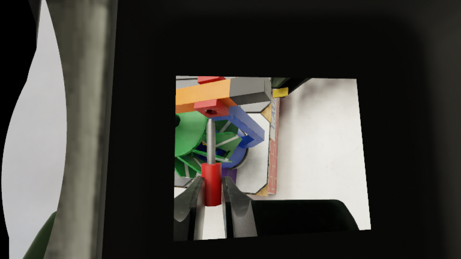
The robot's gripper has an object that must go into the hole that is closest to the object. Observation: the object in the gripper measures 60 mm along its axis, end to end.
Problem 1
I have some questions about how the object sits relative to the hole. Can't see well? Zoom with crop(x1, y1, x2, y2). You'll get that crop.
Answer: crop(140, 70, 240, 170)
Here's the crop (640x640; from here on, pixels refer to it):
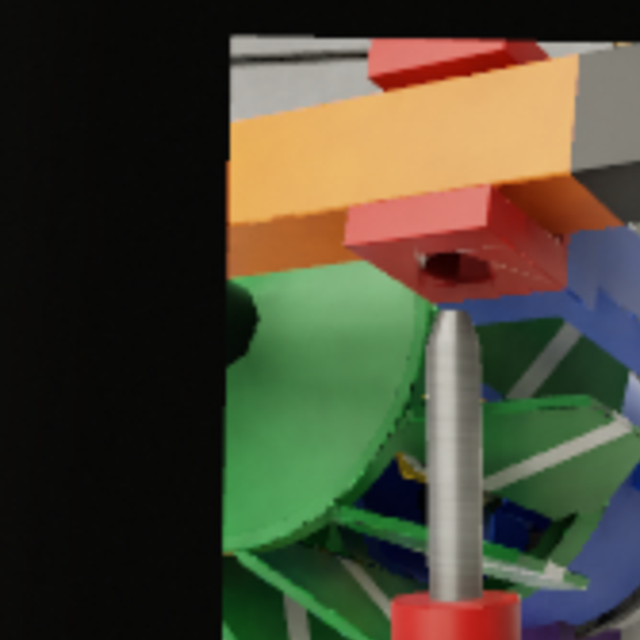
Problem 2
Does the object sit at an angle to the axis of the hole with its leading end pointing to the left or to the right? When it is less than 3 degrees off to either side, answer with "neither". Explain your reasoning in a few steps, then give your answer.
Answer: Leading end at x=452, y=310
30 mm back along its center line: x=456, y=579
If it were straight, that would be at x=424, y=577
The difference has a component of 32.1 px to the right
At about 9.28 px/mm, that's 32.1 / 9.28 = 3.5 mm
Its tail end leans asin(3.5 / 30) = 7° that way, so its leading end points to the left
Answer: Left
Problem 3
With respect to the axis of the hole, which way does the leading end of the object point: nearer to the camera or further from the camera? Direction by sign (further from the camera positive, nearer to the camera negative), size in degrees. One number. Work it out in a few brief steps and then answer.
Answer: If it were straight, the object would be seen about 70° from end-on
It's seen about 86° from end-on
Its tail end leans 86 - 70 = 16° further from the camera, so its leading end points nearer to the camera
Answer: -16
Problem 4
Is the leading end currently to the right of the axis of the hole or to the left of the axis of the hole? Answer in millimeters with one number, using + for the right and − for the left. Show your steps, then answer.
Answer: Leading end at x=452, y=310, hole at x=455, y=268
Gap along the axis ≈ 3.9 mm
Pushed straight in, it lands at x=456, y=277
Its miss has a component of 1.3 px to the right
Scale that way ≈ 9.01 px/mm
Offset = 1.3 / 9.01 = 0.1 mm
Answer: +0.1
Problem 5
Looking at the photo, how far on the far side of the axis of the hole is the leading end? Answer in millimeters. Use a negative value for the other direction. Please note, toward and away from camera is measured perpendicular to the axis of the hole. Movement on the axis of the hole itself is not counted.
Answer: +2.8
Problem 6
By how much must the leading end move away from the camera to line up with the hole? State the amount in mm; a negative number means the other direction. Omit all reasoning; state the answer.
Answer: -2.8
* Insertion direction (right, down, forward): [0.07, -0.95, 0.30]
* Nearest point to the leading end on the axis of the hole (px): x=452, y=301
